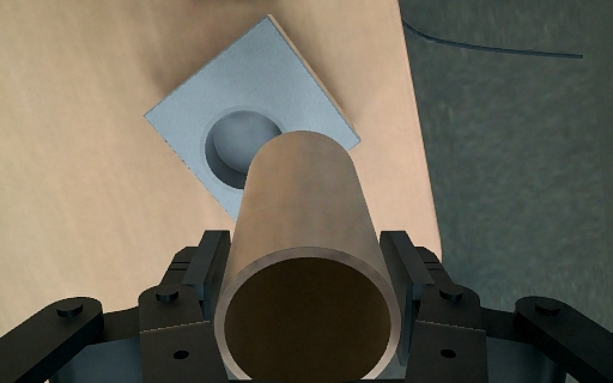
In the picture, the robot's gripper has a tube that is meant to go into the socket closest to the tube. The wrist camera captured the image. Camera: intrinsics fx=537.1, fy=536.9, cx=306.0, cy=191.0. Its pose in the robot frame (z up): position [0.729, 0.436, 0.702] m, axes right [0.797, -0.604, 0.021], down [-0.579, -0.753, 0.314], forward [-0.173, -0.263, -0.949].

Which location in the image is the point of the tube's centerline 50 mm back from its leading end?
(304, 239)
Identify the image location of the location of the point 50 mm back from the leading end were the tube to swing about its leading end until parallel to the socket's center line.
(304, 230)
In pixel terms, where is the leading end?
(302, 183)
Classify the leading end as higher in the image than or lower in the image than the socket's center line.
higher
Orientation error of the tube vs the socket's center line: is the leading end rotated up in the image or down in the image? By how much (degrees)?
up, 4°
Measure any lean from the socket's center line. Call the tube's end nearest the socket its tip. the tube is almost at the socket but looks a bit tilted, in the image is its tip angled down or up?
its tip is angled up.
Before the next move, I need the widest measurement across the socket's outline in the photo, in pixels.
82 px
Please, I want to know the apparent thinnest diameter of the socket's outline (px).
78 px
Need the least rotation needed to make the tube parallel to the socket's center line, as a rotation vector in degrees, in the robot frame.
[-3, 2, 0]
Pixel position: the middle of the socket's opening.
(245, 151)
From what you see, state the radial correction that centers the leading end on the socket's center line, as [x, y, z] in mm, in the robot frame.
[-29.9, 11.8, 0.0]
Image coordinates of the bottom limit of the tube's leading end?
(302, 232)
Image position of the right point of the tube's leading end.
(357, 183)
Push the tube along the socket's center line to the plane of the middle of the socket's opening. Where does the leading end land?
(300, 135)
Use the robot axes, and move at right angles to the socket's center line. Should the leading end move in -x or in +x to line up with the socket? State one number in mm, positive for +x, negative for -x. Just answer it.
-30
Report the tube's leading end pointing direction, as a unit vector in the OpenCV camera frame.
[-0.02, -0.37, 0.93]
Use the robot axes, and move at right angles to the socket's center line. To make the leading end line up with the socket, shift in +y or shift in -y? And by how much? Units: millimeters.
+y, 12 mm
